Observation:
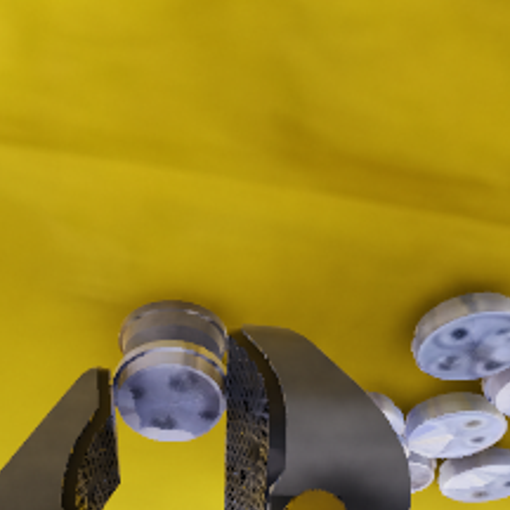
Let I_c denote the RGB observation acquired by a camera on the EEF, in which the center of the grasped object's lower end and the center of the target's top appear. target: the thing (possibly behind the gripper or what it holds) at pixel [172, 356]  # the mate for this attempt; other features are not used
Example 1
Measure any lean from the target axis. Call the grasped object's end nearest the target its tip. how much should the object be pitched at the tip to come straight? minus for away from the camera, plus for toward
+12°
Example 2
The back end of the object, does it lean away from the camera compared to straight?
No
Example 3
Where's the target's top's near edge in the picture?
(173, 324)
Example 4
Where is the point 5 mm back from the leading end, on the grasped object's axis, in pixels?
(170, 399)
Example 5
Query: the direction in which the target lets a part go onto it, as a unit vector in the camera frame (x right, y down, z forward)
[0.02, -0.74, 0.67]
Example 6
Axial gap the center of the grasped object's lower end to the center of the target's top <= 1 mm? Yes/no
No
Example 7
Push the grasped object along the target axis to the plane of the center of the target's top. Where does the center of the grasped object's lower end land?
(172, 352)
